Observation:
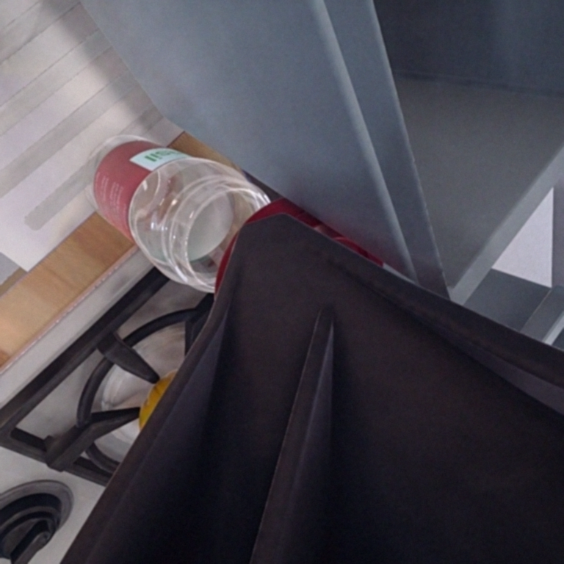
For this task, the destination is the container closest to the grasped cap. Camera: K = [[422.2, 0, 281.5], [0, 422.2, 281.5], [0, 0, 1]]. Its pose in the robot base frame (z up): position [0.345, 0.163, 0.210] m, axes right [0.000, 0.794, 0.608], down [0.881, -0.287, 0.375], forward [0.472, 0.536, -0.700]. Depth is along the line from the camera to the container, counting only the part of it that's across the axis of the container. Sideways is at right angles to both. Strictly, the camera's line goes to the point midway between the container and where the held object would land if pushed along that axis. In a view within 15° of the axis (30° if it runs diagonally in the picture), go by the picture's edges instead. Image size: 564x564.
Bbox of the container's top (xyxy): [180, 185, 277, 293]
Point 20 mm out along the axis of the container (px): (268, 262)
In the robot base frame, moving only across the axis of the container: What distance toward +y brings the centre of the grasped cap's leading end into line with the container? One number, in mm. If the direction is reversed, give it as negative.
1.7
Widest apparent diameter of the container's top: 112 px
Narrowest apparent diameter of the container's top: 90 px
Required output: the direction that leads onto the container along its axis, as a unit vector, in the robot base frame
[0.00, 0.00, -1.00]
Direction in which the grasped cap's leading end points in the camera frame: [-0.62, -0.38, 0.69]
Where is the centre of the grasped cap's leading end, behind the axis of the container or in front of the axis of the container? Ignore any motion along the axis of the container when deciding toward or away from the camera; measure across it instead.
In front
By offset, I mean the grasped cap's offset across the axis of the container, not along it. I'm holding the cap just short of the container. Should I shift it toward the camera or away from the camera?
I should shift it away from the camera.
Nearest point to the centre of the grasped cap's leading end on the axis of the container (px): (289, 275)
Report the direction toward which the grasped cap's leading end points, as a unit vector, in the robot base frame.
[-0.01, -0.01, -1.00]
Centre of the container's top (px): (232, 241)
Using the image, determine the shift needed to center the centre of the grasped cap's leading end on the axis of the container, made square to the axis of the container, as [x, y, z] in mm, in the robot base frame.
[0.6, 1.7, 0.0]
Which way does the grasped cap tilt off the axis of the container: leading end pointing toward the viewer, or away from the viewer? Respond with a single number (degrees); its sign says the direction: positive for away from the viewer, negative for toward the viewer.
-1
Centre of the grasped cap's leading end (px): (284, 275)
